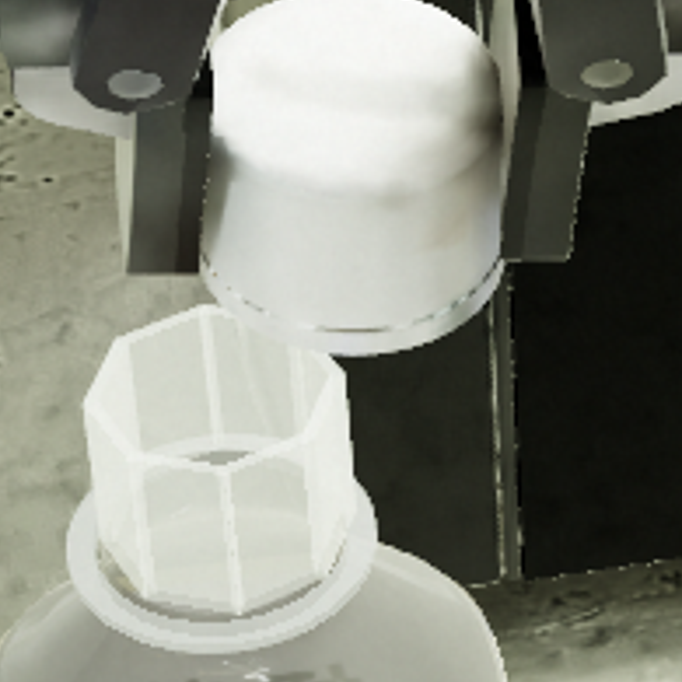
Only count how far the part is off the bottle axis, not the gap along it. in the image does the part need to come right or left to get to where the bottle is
left
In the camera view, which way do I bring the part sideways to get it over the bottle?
To the left
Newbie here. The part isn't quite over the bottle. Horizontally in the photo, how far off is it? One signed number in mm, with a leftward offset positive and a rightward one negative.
-14.8 mm
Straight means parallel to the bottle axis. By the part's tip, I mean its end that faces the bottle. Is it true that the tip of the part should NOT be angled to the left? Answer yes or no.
yes
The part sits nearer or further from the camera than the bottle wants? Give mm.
Further, 9.4 mm.
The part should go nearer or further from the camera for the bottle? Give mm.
Nearer, 9.4 mm.
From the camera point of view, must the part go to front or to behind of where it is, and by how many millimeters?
To front, 9.4 mm
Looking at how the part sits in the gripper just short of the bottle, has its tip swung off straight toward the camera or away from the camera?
Its tip has swung 2.5° away from the camera.
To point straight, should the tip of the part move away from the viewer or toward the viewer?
toward
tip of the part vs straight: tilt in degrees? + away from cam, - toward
+2.5°
